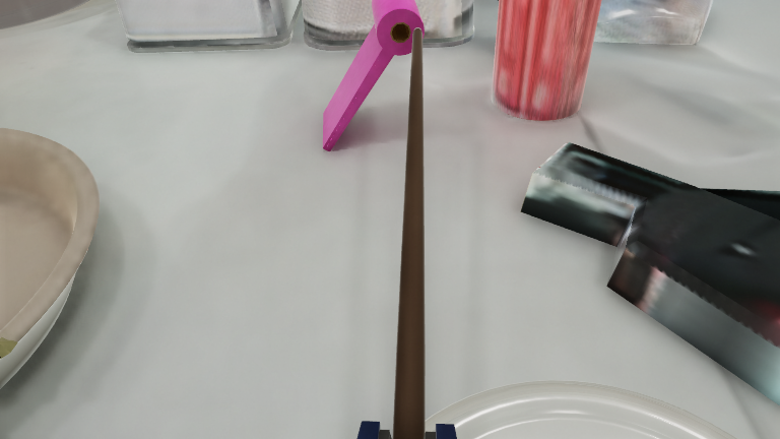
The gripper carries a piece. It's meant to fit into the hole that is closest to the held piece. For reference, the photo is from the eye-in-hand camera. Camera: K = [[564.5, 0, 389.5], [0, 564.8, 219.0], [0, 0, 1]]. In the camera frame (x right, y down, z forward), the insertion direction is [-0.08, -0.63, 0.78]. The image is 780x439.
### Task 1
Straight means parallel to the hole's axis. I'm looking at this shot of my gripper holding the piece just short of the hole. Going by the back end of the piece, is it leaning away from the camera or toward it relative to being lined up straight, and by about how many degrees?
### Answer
Away from the camera, 7°
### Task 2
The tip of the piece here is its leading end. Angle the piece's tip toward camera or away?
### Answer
away
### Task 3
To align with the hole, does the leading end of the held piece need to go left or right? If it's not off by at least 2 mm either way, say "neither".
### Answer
left
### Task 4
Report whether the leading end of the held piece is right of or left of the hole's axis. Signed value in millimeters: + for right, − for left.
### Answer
+7
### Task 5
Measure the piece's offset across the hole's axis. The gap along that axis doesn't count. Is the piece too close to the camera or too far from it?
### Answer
Too close
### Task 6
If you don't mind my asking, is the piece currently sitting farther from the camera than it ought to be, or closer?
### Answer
closer
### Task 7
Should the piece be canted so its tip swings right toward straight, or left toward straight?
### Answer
Left
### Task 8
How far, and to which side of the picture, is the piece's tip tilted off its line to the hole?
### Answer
10° to the right
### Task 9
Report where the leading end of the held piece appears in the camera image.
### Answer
(417, 30)
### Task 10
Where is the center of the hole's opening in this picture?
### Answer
(400, 32)
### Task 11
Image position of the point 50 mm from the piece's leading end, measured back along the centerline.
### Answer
(416, 102)
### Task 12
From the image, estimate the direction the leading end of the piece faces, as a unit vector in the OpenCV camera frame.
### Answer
[0.04, -0.75, 0.66]
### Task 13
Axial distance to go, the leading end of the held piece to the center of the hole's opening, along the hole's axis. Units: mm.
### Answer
10 mm
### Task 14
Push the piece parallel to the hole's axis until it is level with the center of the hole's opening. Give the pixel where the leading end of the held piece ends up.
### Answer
(414, 22)
